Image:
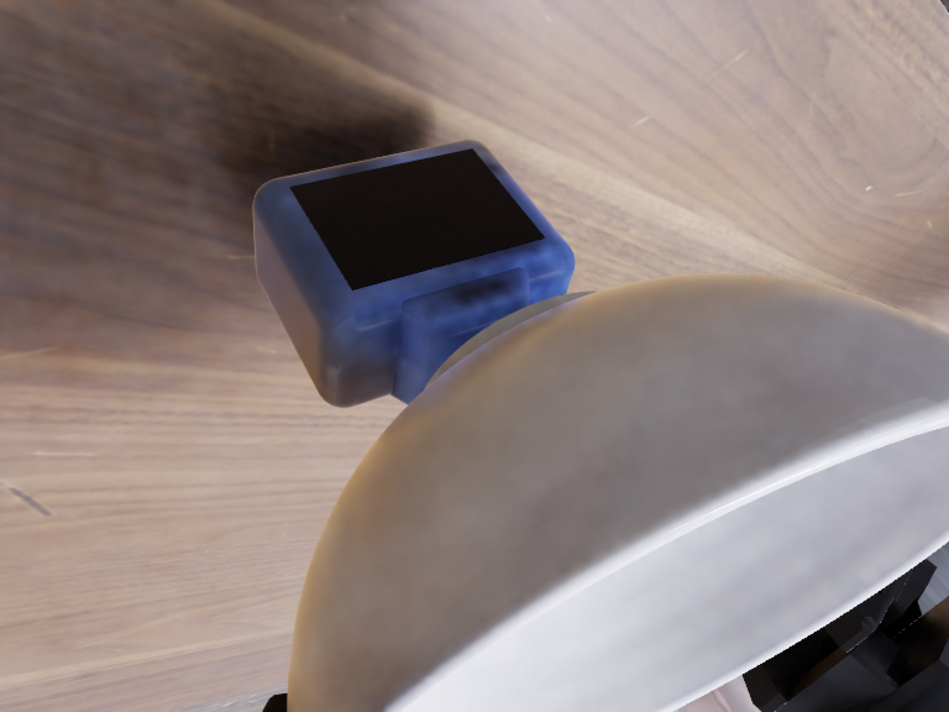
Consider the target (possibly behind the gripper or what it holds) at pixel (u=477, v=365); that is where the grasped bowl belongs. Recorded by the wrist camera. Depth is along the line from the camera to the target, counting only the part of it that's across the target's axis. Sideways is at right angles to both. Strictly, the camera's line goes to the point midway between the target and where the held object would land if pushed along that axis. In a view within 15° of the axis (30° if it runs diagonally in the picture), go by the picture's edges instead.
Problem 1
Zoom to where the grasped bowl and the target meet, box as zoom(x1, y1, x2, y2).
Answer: zoom(290, 132, 870, 712)
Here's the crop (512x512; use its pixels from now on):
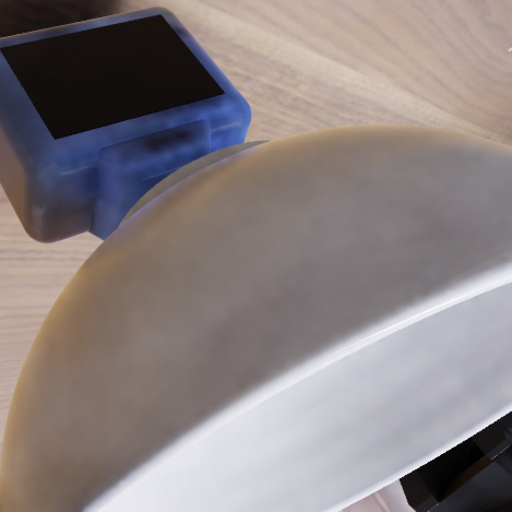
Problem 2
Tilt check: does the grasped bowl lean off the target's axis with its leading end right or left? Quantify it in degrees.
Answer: 5° right
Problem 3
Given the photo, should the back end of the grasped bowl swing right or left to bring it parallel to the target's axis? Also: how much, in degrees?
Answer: 5° right
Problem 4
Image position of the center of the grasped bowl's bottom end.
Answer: (213, 217)
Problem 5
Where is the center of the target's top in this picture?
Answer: (165, 206)
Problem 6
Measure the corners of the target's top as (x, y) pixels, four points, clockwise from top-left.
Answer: (135, 179), (213, 155), (190, 229), (120, 253)
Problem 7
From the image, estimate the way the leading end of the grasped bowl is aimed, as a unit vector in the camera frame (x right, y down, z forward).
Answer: [-0.40, -0.76, 0.52]
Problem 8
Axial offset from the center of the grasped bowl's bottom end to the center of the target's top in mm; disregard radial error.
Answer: 10.5 mm
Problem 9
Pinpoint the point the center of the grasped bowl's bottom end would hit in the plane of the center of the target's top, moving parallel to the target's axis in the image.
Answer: (192, 187)
